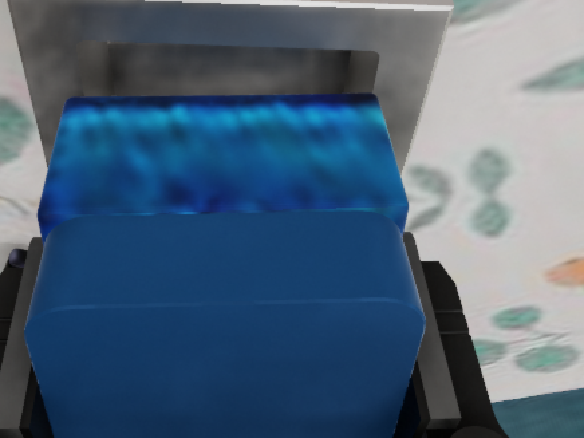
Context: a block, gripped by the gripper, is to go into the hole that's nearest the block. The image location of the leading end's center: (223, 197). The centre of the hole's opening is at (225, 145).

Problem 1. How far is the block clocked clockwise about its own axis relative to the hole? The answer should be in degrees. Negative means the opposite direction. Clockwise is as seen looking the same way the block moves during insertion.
-1
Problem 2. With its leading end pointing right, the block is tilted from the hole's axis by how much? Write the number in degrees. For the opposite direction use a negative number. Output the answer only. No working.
-3
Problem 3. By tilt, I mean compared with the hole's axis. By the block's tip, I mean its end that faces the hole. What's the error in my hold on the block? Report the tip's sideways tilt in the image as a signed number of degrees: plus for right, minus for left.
-3°
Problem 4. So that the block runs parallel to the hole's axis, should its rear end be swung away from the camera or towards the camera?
Away
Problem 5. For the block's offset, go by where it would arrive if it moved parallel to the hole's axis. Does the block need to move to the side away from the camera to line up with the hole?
No
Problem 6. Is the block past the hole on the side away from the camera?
Yes
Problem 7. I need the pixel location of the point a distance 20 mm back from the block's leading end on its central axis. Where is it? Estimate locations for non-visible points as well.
(225, 270)
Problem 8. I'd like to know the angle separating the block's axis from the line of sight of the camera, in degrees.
48
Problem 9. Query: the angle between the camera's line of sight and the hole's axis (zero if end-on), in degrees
49
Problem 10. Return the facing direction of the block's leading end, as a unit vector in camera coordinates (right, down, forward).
[-0.04, -0.58, 0.81]
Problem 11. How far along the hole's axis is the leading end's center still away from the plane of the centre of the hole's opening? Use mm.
14.7 mm
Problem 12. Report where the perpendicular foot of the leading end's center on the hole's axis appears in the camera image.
(223, 194)
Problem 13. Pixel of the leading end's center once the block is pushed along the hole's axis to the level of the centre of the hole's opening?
(225, 148)
